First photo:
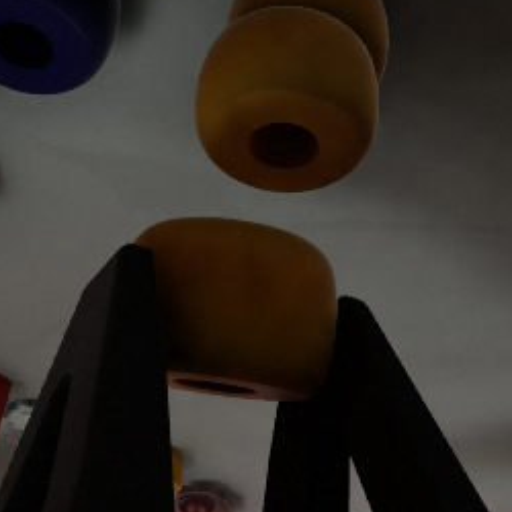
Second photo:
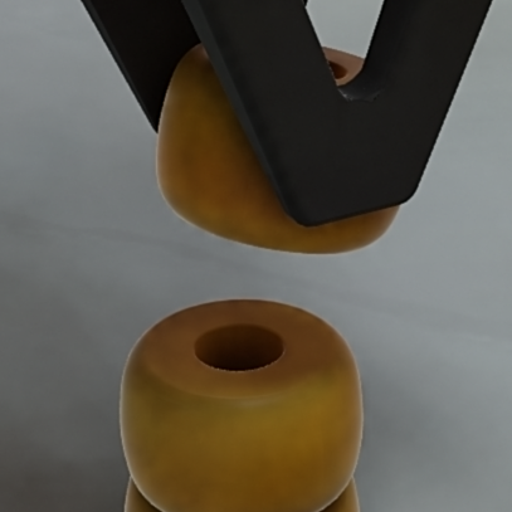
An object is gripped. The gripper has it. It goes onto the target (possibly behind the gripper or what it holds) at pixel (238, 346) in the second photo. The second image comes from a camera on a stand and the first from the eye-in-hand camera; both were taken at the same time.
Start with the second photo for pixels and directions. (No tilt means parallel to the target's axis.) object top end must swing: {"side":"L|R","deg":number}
{"side":"L","deg":12}
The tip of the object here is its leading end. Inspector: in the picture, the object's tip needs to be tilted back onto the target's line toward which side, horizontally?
Right
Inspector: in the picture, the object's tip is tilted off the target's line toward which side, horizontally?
Left
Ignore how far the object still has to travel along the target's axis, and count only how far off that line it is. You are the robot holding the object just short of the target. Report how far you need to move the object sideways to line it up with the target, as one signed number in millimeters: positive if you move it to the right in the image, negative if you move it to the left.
-4 mm
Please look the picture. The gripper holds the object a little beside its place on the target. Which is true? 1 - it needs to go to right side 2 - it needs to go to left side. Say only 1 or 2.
2
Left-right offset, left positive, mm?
-4 mm
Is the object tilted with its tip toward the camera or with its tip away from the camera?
It's tilted 12° with its tip toward the camera.
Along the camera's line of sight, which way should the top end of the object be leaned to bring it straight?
Toward the camera
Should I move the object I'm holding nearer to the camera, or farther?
I should move it farther.
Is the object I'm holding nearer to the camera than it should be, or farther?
It's nearer than it should be.
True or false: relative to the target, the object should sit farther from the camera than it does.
True
